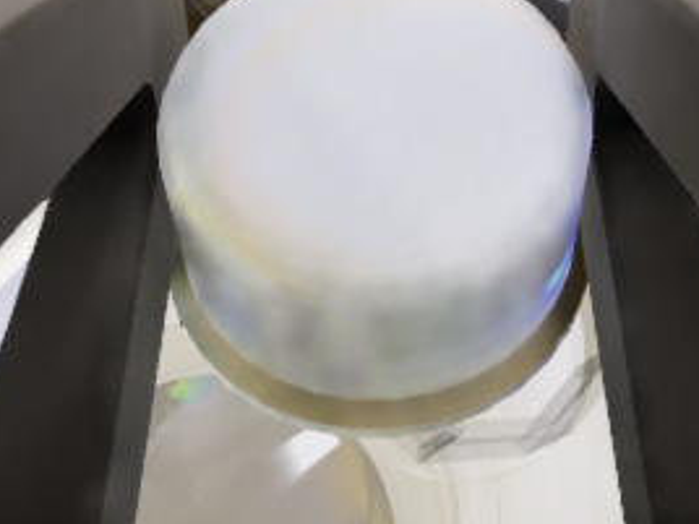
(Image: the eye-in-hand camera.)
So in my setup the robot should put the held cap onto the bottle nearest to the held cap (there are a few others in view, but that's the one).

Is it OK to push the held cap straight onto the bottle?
No. Tilt the held cap's rear end 12 degrees right and 15 degrees down in the image, pivoting on its leading end. Move the held cap 11.5 mm right and 1.5 mm down in the image. Then slide it straight on.
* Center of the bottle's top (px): (502, 291)
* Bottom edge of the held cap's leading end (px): (369, 438)
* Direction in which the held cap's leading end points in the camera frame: [-0.08, 0.63, 0.77]
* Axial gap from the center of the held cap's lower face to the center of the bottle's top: 6.2 mm
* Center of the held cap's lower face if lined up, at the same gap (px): (523, 272)
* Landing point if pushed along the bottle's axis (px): (368, 262)
